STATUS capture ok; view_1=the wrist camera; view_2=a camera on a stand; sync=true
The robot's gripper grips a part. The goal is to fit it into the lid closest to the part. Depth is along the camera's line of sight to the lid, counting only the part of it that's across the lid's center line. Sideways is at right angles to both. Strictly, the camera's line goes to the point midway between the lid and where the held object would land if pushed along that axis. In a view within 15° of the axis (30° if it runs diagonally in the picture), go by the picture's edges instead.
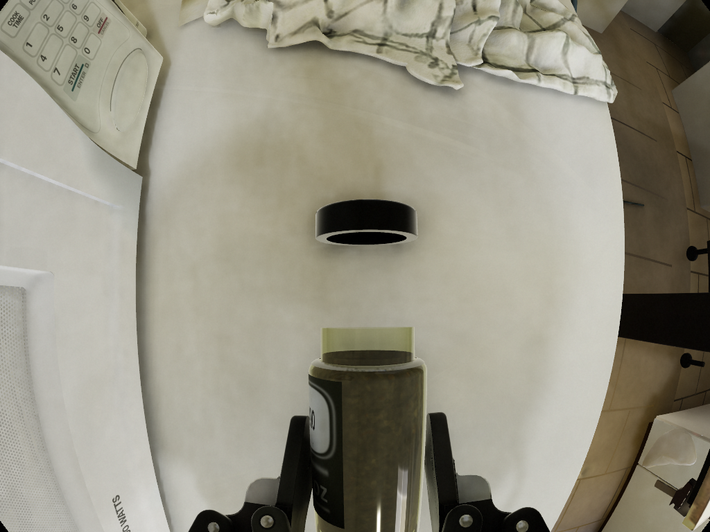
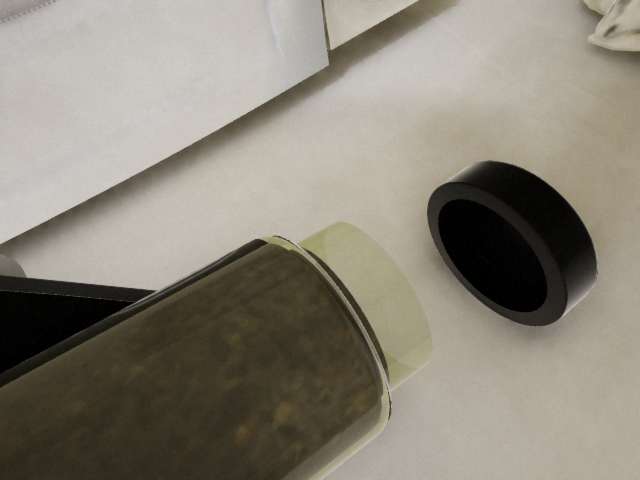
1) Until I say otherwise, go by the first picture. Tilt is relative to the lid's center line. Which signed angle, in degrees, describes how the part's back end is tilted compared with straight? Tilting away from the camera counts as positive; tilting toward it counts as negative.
-7°
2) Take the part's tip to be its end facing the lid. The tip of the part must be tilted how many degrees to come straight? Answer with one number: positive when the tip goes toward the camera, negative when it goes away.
+7°
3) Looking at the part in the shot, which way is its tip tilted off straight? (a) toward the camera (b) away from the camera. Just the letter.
b
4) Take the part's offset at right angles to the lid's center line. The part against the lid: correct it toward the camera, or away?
away
